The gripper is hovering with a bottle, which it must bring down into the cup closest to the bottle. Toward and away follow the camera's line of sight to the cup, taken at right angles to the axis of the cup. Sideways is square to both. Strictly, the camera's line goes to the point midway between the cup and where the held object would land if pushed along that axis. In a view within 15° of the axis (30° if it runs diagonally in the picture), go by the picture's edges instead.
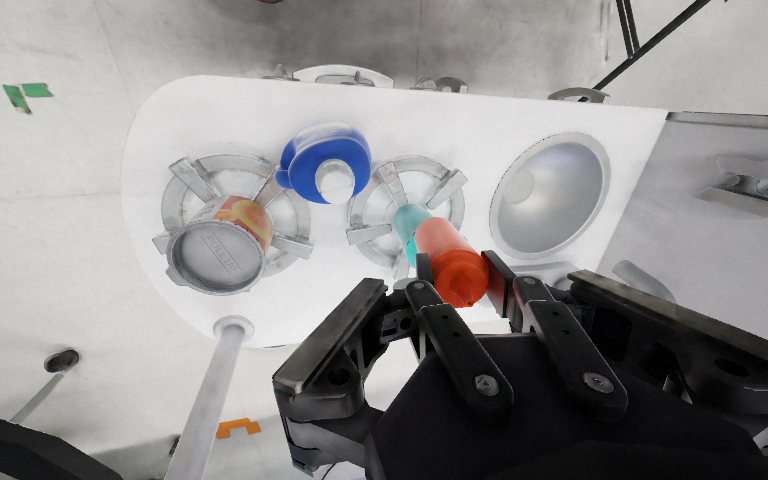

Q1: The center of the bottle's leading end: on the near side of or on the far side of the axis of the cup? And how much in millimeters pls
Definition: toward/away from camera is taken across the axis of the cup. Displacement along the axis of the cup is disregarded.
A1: 12.5 mm to the near side

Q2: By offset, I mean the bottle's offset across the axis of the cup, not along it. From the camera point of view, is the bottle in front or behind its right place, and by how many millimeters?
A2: In front, 12.5 mm

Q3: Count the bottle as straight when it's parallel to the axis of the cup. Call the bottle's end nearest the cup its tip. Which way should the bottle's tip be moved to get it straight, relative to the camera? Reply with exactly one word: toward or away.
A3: toward

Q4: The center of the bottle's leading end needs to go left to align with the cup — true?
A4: Yes

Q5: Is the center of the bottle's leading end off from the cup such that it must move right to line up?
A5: No

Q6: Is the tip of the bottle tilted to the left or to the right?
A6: The tip is tilted to the right.

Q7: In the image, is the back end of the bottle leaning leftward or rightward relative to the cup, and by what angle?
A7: Leftward, 4°

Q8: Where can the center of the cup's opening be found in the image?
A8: (431, 248)

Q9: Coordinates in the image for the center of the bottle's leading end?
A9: (435, 237)

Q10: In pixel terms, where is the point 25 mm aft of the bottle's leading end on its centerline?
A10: (440, 246)

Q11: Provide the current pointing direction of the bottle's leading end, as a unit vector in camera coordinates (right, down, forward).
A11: [0.02, -0.28, 0.96]

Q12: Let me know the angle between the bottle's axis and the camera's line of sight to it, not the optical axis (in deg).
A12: 18

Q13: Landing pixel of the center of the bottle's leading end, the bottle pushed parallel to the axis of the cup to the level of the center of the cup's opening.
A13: (431, 233)
